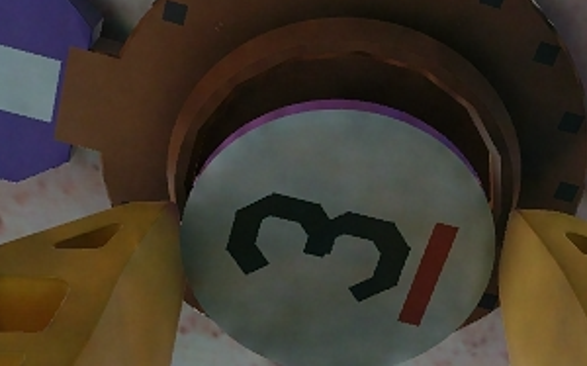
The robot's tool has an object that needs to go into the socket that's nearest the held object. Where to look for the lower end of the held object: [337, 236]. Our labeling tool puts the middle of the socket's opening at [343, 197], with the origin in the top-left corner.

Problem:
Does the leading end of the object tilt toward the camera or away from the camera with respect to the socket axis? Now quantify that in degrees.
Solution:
away, 1.1°
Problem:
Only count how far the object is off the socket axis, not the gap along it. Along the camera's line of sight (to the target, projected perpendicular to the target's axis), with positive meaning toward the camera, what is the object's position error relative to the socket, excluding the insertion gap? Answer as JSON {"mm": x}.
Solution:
{"mm": -2}
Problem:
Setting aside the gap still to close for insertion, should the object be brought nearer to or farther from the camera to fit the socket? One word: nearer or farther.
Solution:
nearer
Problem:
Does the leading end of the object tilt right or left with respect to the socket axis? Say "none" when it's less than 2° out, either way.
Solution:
none
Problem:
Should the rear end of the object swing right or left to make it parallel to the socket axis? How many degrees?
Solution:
right, 0.1°
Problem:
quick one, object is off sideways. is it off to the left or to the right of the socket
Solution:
to the left
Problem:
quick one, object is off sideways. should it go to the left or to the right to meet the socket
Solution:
to the right
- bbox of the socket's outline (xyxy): [188, 56, 497, 318]
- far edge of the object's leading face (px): [337, 356]
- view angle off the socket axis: 33.4°
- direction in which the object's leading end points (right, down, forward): [0.02, -0.37, 0.93]
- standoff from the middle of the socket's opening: 6 mm
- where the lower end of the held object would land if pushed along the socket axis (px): [337, 210]
